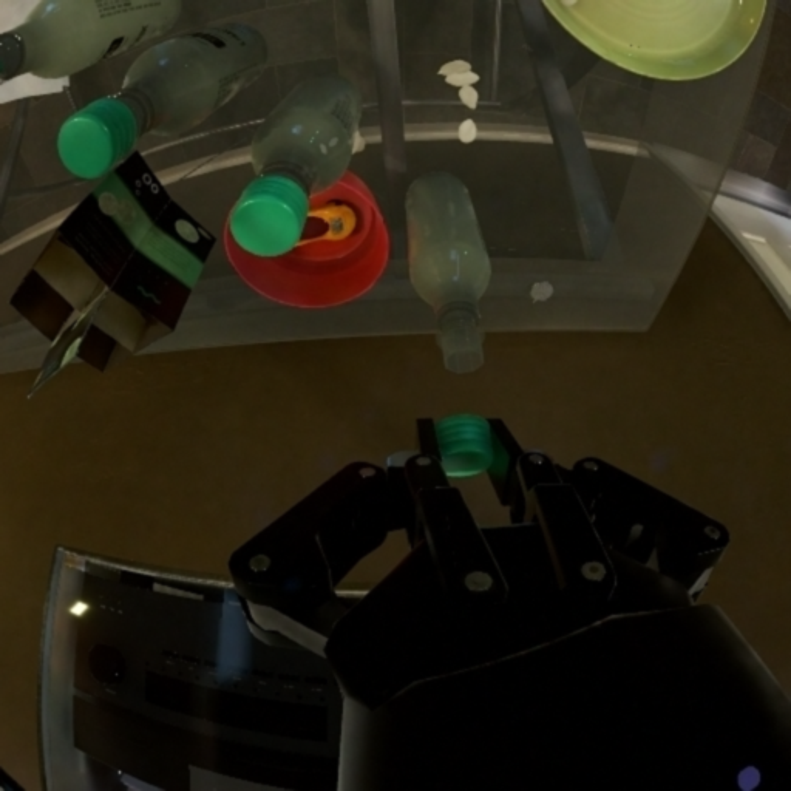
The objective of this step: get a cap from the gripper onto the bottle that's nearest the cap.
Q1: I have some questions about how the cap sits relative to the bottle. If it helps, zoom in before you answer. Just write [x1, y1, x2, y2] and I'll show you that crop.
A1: [360, 250, 580, 470]
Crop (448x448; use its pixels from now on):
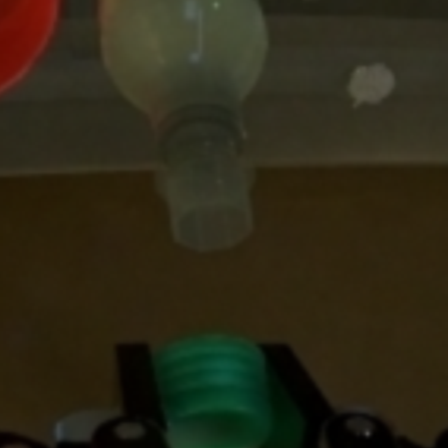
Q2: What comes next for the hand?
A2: Shift the cap 5.5 mm right and 2.6 mm away from the camera. Then slide it straight on.
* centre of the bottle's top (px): [212, 226]
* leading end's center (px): [204, 365]
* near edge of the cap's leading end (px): [199, 333]
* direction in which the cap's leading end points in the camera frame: [-0.01, -0.82, 0.57]
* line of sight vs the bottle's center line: 53 degrees
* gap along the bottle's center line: 37.8 mm
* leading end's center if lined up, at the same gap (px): [230, 368]
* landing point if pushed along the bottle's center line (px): [188, 222]
